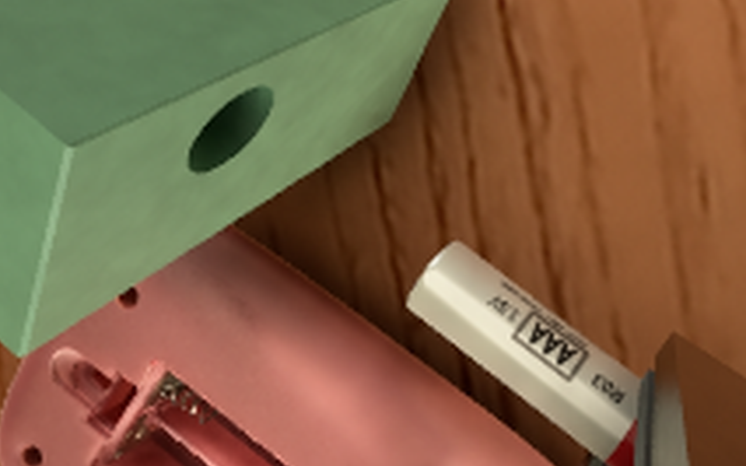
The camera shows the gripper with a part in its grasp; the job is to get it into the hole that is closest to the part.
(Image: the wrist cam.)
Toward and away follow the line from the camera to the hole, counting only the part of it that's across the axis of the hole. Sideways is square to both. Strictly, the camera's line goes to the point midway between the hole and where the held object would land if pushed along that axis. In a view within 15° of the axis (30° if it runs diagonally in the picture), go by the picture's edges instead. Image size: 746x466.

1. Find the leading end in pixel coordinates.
[431, 272]
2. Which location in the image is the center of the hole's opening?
[232, 129]
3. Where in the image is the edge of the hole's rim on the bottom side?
[192, 172]
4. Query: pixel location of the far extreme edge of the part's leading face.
[437, 277]
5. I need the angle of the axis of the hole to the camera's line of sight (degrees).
67
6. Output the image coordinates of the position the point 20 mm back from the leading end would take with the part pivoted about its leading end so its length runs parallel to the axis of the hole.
[554, 371]
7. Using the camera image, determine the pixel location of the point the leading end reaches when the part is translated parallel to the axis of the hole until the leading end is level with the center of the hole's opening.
[237, 114]
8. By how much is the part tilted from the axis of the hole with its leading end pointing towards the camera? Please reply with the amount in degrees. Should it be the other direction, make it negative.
-3
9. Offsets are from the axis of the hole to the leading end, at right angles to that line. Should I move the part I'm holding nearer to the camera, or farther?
I should move it farther.
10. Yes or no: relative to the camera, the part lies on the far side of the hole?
No
